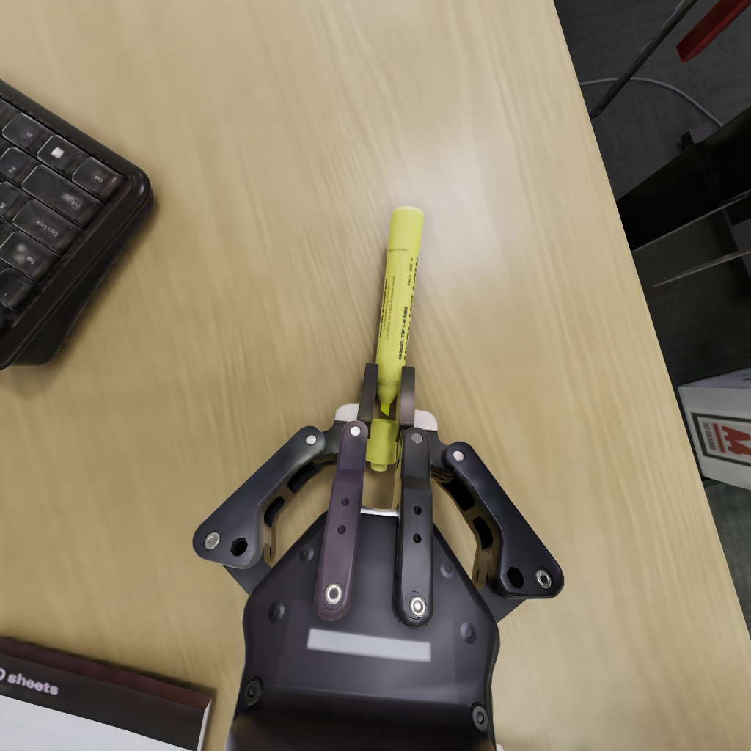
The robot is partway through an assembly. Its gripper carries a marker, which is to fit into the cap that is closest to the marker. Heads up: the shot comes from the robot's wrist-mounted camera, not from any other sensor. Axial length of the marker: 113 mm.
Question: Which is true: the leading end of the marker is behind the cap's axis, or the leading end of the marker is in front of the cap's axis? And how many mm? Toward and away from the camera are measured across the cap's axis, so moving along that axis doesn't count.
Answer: Unclear from this view: somewhere between 6 mm in front and 11 mm behind. I'd look again from closer, or from another side.
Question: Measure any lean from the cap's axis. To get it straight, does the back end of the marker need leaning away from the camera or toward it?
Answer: Away from the camera
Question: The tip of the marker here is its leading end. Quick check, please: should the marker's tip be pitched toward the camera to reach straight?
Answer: Yes
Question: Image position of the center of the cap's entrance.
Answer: (384, 420)
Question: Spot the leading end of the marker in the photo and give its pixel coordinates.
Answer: (385, 415)
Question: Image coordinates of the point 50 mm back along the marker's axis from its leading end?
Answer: (395, 329)
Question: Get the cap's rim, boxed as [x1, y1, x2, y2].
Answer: [373, 418, 395, 423]
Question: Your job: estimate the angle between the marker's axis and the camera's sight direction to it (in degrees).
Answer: 75.1°
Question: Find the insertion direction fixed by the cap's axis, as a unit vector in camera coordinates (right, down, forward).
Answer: [-0.12, 0.99, -0.01]
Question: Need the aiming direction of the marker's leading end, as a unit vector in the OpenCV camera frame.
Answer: [-0.11, 0.99, 0.12]
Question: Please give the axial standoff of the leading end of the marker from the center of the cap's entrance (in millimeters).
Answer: 3 mm
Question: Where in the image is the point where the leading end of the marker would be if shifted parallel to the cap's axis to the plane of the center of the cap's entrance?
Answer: (385, 420)
